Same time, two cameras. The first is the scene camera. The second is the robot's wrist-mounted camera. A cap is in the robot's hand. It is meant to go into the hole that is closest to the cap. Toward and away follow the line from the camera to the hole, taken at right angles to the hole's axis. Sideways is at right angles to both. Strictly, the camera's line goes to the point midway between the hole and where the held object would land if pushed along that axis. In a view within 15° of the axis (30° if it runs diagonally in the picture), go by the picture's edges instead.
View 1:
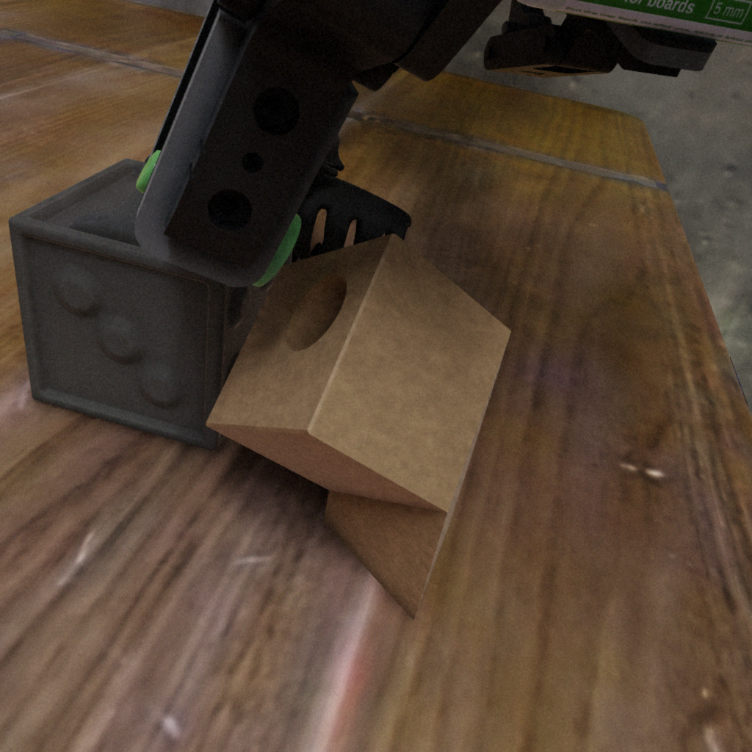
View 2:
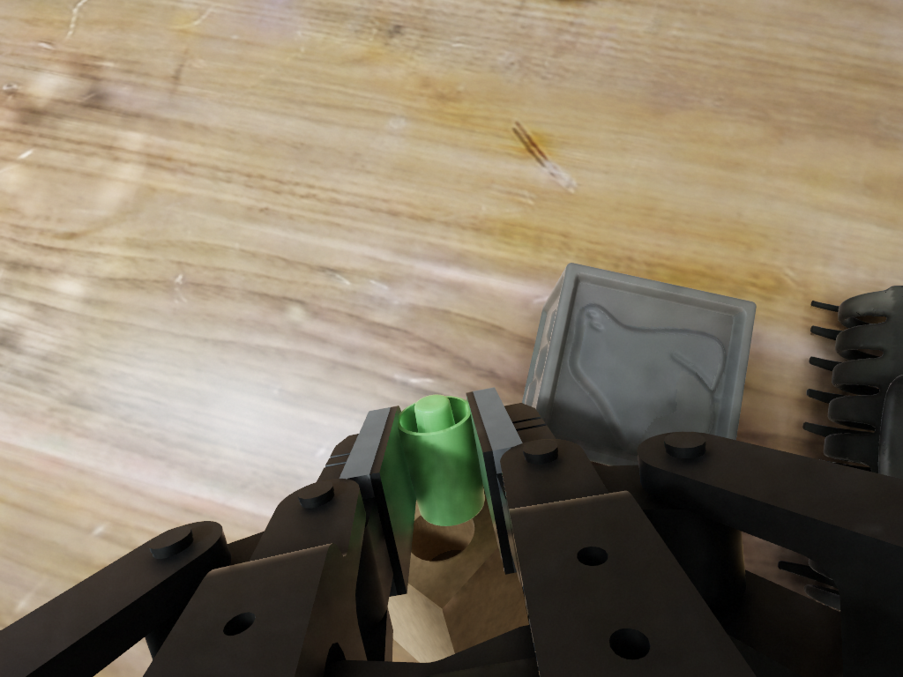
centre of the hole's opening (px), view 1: (315, 311)
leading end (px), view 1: (277, 251)
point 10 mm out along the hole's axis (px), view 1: (275, 283)
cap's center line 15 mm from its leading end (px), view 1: (207, 207)
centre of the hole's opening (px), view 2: (440, 532)
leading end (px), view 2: (452, 503)
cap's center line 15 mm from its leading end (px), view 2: (441, 448)
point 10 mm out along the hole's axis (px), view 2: (432, 502)
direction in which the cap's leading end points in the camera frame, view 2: [0.17, 0.92, 0.34]
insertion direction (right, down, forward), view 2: [0.19, 0.89, 0.41]
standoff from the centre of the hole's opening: 12.0 mm
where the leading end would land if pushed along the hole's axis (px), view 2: (461, 540)
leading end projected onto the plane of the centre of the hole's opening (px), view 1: (324, 285)
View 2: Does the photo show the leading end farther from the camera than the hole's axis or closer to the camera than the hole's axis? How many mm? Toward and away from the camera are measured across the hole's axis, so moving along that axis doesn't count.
4.4 mm closer
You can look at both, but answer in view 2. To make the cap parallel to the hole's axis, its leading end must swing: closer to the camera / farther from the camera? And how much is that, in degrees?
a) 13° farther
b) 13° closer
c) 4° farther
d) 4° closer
c
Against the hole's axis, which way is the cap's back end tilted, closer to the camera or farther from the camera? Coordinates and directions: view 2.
farther
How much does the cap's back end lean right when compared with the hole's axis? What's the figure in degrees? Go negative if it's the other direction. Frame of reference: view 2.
2
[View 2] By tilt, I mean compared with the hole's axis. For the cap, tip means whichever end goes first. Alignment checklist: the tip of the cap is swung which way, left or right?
left
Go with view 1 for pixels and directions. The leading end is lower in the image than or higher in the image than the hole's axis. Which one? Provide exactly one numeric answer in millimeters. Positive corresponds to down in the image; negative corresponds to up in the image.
-5.2
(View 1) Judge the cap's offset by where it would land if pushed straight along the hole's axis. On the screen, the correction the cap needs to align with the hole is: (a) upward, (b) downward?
(b) downward
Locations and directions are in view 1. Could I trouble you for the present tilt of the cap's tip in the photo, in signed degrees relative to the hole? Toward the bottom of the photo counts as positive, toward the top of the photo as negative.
-3°
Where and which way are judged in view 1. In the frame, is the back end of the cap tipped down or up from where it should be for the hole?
down
